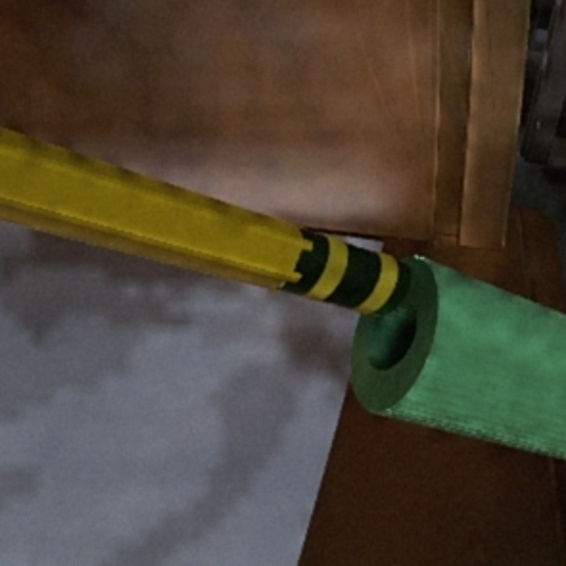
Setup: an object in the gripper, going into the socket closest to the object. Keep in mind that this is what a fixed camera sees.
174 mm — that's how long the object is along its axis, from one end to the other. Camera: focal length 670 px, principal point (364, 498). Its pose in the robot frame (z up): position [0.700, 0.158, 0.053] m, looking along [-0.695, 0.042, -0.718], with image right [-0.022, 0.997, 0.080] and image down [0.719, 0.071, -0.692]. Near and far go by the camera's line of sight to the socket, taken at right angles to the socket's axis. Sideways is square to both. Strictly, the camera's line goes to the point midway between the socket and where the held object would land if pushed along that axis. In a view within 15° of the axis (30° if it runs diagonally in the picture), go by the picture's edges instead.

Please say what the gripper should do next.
Tilt the object's back end 3° toward the top of the picture and 7° to the far side, pivoting on its leading end. Move the object 5.1 mm toward the bottom of the picture and 2.0 mm to the far side. Then push it straight in.

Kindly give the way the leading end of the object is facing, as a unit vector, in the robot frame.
[-0.41, 0.83, -0.39]

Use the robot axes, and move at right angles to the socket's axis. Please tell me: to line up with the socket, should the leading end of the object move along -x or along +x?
+x

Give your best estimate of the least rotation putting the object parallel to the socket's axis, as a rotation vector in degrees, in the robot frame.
[1, -3, -7]

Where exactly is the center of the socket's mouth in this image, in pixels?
(390, 335)

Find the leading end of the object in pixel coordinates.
(397, 289)

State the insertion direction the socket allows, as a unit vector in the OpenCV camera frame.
[0.85, 0.14, 0.51]

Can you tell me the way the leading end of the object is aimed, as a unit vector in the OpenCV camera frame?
[0.80, 0.04, 0.60]

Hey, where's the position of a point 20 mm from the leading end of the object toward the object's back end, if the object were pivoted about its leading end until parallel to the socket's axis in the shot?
(229, 228)

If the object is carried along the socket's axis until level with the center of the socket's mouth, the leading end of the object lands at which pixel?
(412, 295)
